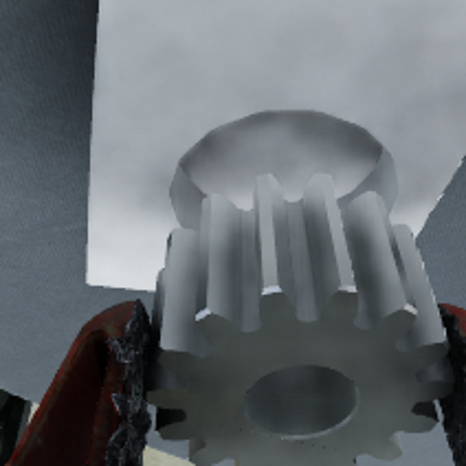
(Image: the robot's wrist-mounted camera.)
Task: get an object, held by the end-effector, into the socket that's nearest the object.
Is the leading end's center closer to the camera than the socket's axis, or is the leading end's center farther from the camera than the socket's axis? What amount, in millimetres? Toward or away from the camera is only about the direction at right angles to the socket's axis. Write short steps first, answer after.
Leading end at (289, 282), socket at (285, 197)
Gap along the axis ≈ 23.9 mm
Pushed straight in, it lands at (281, 175)
Its miss has a component of 21.9 px closer to the camera
Scale that way ≈ 3.67 px/mm
Offset = 21.9 / 3.67 = 6.0 mm
=> 6.0 mm closer
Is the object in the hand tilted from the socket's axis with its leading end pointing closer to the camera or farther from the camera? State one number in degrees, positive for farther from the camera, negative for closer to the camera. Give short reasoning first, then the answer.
If it were straight, the object would be seen about 55° from end-on
It's seen about 41° from end-on
Its rear end leans 55 - 41 = 14° closer to the camera, so its leading end points farther from the camera
=> 14
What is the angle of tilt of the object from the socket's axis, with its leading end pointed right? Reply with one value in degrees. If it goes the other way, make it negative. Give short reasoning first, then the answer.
Leading end at (289, 282)
20 mm back along its center line: (299, 376)
If it were straight, that would be at (297, 395)
The difference has a component of 3.0 px right
At about 7.02 px/mm, that's 3.0 / 7.02 = 0.4 mm
Its rear end leans asin(0.4 / 20) = 1° that way, so its leading end points left
=> -1
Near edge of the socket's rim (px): (277, 109)
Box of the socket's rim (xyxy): [170, 110, 397, 266]
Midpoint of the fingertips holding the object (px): (290, 338)
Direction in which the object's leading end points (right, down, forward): [0.00, -0.66, 0.75]
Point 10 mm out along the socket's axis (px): (288, 238)
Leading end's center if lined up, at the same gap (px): (293, 302)
